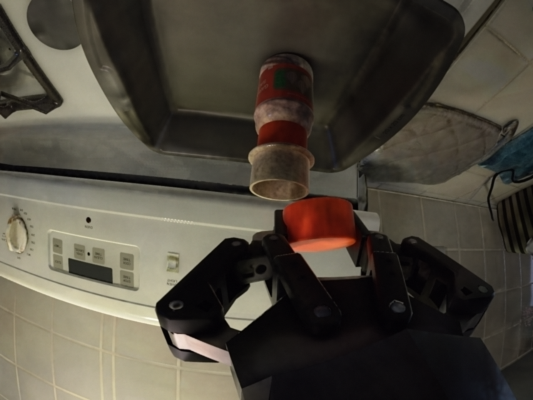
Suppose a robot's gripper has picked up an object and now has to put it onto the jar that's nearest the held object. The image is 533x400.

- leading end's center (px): (317, 210)
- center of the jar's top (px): (279, 191)
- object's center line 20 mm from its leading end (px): (320, 241)
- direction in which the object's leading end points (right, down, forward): [-0.01, -0.93, 0.36]
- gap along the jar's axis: 12.2 mm
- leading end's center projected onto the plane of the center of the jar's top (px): (317, 191)
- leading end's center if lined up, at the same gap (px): (278, 209)
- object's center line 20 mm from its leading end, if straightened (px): (317, 241)
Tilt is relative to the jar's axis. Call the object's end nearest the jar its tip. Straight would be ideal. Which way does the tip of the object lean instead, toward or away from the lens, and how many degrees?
Away from the lens, 2°
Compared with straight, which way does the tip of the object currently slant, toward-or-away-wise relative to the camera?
Away from the camera
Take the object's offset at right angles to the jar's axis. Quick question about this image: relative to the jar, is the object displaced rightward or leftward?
It's displaced rightward.
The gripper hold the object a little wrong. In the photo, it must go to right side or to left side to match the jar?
Left side
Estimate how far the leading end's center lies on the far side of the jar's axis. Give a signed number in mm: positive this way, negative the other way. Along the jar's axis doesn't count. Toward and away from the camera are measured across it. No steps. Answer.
-1.7
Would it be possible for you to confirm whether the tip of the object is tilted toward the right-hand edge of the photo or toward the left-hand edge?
It is tilted toward the left-hand edge.
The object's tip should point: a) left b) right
b
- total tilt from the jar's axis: 5°
